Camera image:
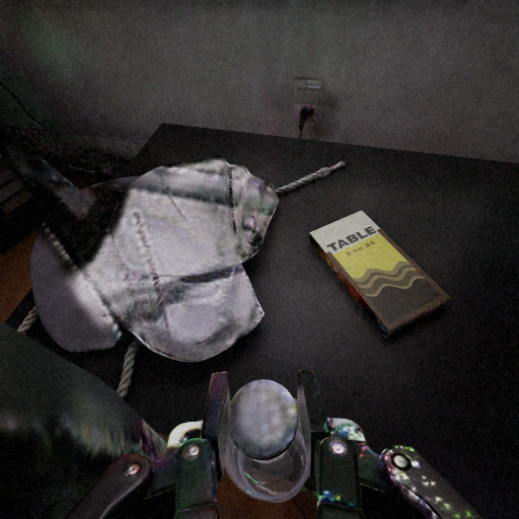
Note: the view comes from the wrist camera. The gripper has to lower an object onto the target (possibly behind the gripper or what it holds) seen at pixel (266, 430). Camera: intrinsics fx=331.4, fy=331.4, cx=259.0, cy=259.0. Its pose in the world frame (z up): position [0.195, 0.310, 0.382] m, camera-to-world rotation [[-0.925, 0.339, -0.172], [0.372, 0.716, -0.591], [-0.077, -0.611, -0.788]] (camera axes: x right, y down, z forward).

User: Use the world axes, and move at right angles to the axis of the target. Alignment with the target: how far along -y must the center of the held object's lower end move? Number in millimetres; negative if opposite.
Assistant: 3.2

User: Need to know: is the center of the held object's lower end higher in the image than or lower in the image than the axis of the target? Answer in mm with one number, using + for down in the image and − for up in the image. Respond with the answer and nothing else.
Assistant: 3.1

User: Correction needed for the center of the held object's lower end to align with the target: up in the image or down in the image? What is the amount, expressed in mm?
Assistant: up, 3.1 mm

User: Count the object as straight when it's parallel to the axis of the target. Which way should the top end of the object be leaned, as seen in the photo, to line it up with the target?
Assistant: Left

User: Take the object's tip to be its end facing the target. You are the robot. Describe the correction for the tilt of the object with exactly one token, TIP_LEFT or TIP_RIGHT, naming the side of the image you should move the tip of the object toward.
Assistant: TIP_RIGHT

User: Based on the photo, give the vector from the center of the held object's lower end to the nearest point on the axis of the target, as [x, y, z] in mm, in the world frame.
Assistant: [-0.3, -3.2, 0.0]

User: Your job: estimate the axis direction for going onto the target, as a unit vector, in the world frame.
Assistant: [0.00, 0.00, -1.00]

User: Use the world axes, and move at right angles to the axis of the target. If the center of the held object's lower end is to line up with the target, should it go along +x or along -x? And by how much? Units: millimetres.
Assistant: -x, 0.3 mm

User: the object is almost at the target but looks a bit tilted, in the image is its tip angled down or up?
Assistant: its tip is angled up.

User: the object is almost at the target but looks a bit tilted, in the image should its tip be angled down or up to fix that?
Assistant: its tip should be angled down.

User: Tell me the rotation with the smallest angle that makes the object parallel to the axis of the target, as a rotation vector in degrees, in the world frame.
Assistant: [9, 0, 0]
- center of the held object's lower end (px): (262, 419)
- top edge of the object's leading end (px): (262, 382)
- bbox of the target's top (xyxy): [233, 396, 298, 468]
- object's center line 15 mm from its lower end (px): (262, 416)
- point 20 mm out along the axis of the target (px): (263, 422)
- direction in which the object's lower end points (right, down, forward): [0.02, 0.49, 0.87]

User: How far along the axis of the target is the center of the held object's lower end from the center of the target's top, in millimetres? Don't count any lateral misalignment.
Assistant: Hard to tell from nearly end-on: roughly 26 to 48 mm. A side view would settle it.
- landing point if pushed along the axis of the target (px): (267, 436)
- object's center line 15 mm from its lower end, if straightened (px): (260, 411)
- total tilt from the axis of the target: 9°
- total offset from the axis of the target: 3.2 mm
